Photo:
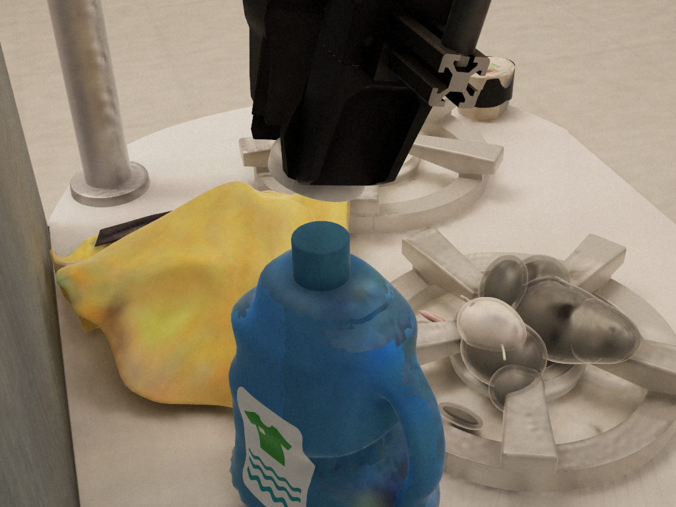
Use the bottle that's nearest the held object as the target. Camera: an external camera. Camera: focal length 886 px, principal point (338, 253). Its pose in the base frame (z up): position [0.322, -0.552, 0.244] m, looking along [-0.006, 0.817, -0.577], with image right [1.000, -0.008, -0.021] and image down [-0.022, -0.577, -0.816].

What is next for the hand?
Tilt the held object's top 16 deg left and 3 deg toward the camera, pivoting on its leading end. Then slide it straight on.

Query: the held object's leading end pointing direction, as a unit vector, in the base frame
[-0.28, -0.06, -0.96]

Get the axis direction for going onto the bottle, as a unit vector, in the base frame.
[0.00, 0.00, -1.00]
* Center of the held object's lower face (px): (316, 176)
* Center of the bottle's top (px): (320, 236)
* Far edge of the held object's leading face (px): (314, 154)
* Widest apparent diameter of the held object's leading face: 100 px
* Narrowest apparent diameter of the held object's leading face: 44 px
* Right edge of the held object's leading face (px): (364, 187)
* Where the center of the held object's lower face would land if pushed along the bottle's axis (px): (318, 237)
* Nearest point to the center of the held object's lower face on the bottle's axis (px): (318, 175)
